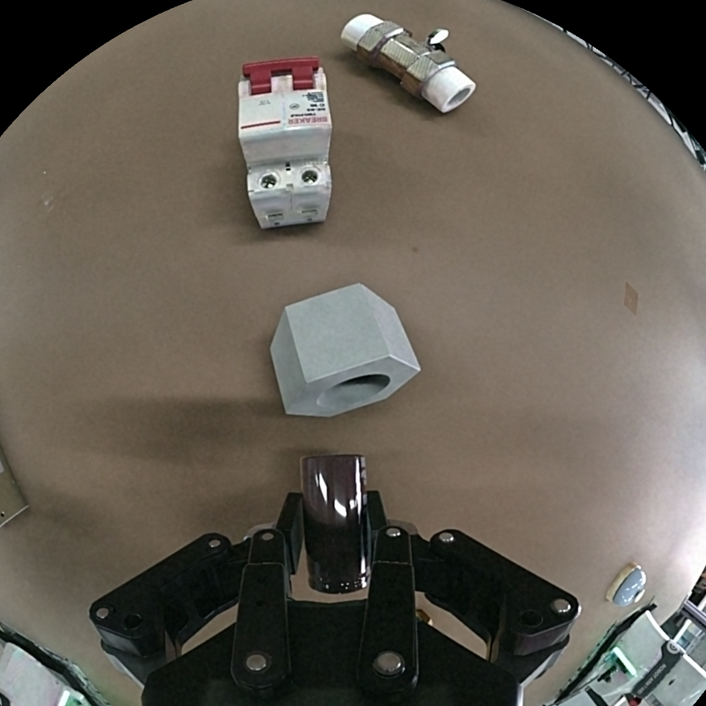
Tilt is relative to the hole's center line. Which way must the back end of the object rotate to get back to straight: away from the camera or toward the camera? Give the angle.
Toward the camera, 4°

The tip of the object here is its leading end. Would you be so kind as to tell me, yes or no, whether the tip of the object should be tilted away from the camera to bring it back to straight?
Yes

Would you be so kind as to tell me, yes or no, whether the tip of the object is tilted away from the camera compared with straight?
No

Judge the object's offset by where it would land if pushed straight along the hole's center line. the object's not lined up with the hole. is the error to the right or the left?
to the left

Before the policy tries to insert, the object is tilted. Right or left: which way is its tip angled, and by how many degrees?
Right, 14 degrees

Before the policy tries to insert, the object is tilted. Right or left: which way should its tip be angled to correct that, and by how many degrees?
Left, 14 degrees

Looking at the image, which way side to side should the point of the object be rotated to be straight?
Left

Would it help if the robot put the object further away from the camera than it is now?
No

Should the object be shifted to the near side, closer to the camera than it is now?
Yes
